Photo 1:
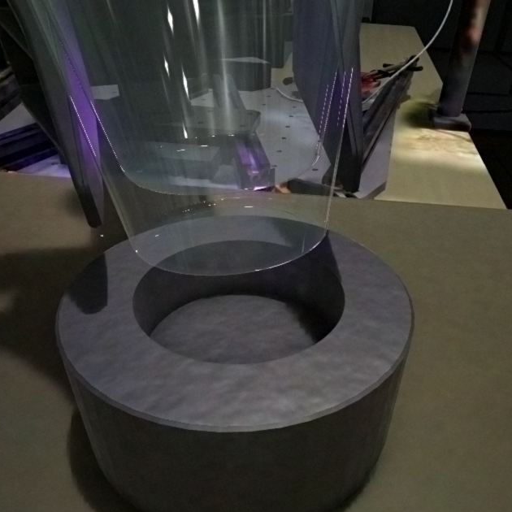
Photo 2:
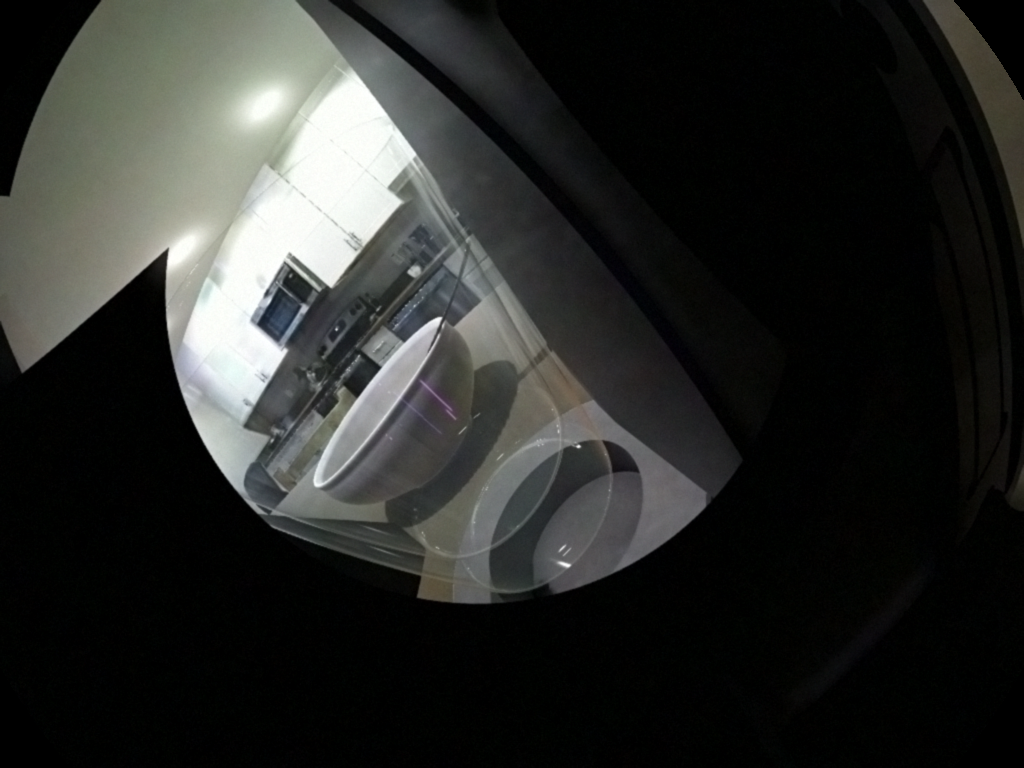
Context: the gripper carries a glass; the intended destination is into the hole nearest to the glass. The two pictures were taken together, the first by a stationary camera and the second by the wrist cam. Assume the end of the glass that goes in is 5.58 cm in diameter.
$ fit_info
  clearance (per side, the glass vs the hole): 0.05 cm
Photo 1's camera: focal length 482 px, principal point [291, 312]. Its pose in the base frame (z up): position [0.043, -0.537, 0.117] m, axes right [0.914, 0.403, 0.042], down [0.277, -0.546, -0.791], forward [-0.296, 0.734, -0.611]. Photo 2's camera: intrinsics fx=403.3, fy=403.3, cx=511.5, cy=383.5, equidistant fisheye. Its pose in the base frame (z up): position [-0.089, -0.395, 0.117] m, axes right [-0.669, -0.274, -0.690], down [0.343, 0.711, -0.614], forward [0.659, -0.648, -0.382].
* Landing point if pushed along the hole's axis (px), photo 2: [565, 528]
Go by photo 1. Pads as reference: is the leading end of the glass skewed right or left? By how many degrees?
0°
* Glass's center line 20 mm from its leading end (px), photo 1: [222, 155]
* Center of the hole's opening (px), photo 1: [240, 291]
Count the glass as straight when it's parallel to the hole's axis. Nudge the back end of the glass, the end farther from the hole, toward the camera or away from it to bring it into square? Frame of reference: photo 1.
Toward the camera
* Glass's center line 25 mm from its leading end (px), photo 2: [463, 454]
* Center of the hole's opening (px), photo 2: [557, 520]
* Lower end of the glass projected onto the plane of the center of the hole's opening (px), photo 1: [233, 282]
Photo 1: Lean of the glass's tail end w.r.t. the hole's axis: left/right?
Left
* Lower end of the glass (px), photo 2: [529, 503]
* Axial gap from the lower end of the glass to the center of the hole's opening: 1.52 cm
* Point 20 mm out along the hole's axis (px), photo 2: [509, 487]
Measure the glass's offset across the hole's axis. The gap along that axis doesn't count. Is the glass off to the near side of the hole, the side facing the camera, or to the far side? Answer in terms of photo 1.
far
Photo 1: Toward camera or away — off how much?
4.5 mm away from the camera.
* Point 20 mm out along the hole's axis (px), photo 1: [239, 225]
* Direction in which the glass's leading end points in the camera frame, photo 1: [0.05, 0.85, 0.52]
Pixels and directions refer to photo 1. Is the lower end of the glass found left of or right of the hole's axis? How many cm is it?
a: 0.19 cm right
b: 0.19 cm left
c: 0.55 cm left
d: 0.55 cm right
b
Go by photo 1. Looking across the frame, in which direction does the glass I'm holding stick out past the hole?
To the left.
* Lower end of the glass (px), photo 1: [231, 234]
